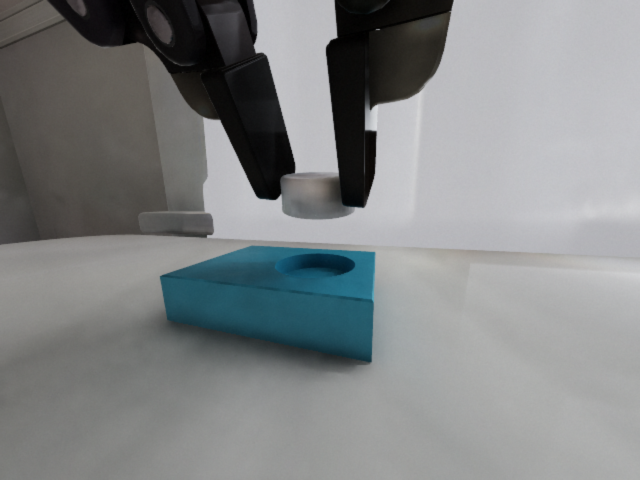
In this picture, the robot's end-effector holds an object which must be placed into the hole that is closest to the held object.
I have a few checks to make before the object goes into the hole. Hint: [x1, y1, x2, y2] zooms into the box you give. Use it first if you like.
[230, 140, 400, 310]
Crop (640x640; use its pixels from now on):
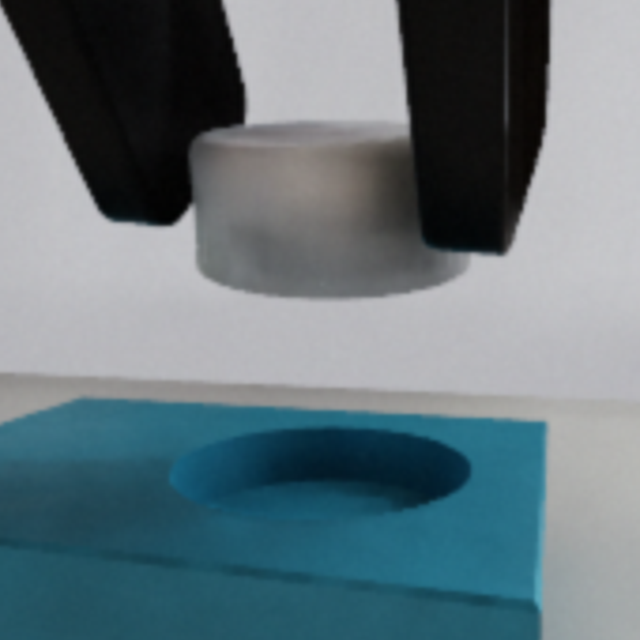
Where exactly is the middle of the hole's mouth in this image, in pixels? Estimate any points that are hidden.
(321,464)
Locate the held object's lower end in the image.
(333,257)
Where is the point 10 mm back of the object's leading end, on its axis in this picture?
(332,157)
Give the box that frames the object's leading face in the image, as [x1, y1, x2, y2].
[196, 227, 469, 299]
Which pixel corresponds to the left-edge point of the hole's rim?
(172,467)
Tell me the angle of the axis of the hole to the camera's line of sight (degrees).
73°
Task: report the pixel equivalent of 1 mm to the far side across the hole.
2.7
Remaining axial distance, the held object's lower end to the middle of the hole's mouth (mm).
22.8 mm
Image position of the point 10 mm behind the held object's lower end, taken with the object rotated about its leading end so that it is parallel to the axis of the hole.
(331,157)
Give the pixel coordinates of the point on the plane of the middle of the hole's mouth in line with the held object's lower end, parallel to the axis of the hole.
(336,468)
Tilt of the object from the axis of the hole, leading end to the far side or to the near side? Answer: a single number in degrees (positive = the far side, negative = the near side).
14
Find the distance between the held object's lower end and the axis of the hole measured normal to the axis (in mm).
2.4 mm
